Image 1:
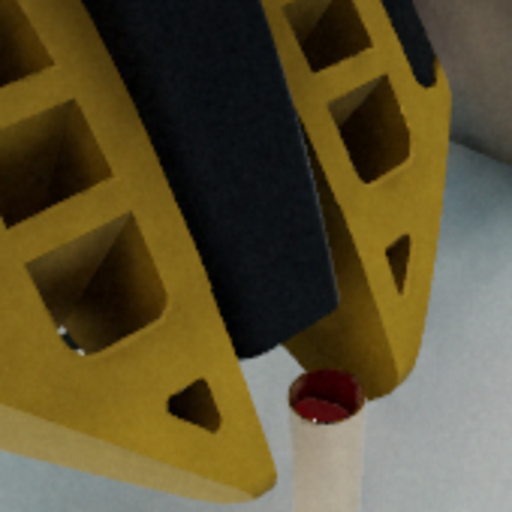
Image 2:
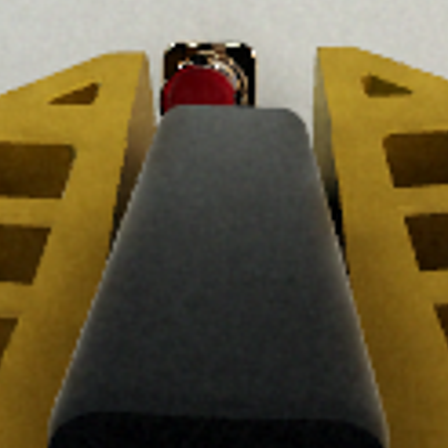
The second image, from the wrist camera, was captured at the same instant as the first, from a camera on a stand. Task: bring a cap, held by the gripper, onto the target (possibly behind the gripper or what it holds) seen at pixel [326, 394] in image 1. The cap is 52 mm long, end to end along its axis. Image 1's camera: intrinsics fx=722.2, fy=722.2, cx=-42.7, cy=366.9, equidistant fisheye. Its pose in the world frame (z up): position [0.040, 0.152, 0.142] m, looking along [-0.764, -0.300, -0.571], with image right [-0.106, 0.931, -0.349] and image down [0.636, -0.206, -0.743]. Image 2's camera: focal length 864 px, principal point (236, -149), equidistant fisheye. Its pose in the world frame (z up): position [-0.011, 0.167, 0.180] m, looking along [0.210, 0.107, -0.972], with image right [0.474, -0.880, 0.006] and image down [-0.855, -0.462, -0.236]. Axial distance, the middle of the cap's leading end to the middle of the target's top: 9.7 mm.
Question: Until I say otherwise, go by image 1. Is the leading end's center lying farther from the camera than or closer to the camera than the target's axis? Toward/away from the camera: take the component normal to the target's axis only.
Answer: farther
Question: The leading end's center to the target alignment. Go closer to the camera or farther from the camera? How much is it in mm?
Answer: closer, 3.2 mm
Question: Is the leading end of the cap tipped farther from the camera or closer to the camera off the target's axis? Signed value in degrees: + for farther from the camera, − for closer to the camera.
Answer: -9
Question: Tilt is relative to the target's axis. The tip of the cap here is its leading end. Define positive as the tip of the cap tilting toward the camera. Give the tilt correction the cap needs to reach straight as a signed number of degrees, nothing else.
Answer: -9
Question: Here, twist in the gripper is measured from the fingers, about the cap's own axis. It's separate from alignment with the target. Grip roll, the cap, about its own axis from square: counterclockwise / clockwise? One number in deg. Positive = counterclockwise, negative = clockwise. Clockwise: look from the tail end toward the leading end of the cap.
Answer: -3
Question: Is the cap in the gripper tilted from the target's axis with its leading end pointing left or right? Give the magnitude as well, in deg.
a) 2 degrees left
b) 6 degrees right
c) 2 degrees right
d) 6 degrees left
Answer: b
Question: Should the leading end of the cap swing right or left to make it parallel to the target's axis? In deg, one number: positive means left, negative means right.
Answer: 6
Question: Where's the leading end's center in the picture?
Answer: (256, 312)
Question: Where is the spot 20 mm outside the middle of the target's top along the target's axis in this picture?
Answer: (318, 240)
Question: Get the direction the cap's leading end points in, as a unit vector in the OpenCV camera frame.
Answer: [0.40, 0.82, 0.40]
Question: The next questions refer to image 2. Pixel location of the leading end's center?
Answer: (231, 176)
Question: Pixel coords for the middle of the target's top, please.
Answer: (199, 101)
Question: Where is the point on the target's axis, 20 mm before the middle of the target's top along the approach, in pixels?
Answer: (191, 114)
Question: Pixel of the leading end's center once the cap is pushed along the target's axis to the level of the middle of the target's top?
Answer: (231, 164)
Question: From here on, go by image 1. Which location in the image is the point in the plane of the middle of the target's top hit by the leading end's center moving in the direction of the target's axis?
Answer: (264, 379)
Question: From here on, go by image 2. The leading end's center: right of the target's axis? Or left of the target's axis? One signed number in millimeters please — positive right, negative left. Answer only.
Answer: 3.4
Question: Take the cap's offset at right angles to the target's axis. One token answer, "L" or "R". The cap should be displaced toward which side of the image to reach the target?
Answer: L
